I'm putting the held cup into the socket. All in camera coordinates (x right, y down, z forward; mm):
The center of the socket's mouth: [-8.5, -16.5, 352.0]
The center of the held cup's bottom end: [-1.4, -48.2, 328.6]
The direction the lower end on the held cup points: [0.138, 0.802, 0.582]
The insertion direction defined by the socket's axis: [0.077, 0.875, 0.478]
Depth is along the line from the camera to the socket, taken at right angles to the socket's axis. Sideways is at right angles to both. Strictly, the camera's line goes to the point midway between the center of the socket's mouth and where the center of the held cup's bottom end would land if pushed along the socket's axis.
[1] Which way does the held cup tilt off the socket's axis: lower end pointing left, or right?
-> right

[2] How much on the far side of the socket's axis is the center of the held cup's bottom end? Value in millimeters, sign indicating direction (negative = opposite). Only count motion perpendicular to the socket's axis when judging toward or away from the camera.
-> -5.8

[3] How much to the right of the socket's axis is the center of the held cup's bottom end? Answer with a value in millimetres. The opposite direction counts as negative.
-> +9.8

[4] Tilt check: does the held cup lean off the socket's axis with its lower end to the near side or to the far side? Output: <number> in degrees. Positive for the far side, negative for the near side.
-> +7
